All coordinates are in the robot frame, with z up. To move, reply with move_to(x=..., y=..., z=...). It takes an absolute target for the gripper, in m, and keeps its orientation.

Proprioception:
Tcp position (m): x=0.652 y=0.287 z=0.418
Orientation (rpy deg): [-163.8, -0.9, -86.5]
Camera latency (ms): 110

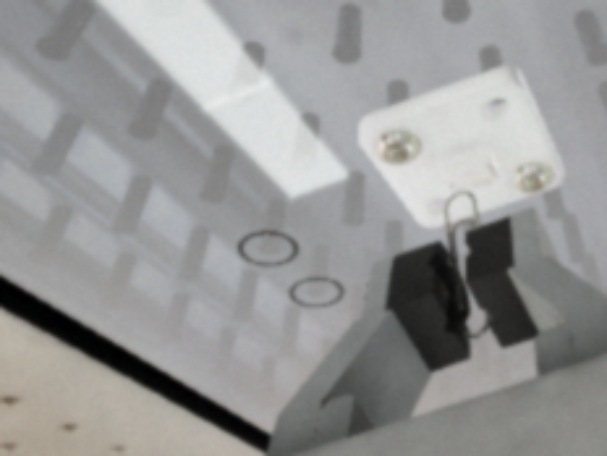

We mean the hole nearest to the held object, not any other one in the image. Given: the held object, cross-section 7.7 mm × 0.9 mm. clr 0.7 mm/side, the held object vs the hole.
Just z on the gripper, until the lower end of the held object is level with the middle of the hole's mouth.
move_to(x=0.652, y=0.287, z=0.415)
